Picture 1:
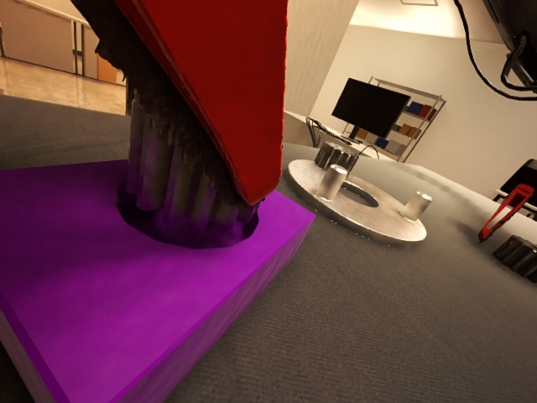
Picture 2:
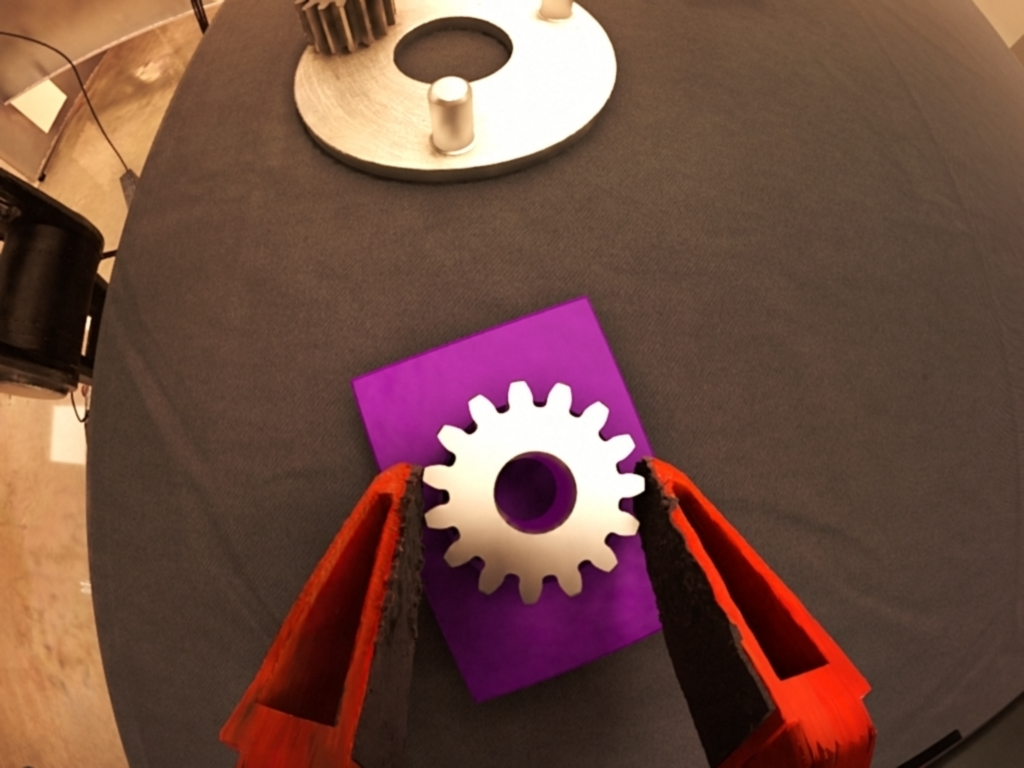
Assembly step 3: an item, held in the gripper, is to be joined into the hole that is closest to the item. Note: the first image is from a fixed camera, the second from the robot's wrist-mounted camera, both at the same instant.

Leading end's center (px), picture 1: [198, 192]
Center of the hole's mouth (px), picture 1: [195, 201]
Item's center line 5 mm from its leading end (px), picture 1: [201, 179]
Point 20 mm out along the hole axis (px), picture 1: [208, 146]
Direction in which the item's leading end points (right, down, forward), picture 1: [-0.35, 0.82, 0.45]
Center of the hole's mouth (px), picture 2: [531, 493]
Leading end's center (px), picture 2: [525, 489]
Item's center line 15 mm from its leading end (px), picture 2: [530, 490]
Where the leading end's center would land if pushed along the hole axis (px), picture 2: [524, 488]
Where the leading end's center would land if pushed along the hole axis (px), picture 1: [197, 197]
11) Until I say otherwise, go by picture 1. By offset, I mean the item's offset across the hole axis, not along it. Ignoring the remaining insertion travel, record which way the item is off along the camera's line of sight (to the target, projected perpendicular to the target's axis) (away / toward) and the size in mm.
Away, 2.2 mm
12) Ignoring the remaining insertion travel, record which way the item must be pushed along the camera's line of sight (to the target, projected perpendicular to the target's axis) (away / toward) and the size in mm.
Toward, 2.2 mm
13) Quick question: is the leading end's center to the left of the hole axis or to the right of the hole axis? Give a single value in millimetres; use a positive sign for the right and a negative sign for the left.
0.2
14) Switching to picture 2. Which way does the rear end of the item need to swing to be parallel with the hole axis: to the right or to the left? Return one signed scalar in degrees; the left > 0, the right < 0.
0
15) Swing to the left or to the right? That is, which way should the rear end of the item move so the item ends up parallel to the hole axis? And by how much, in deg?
0°
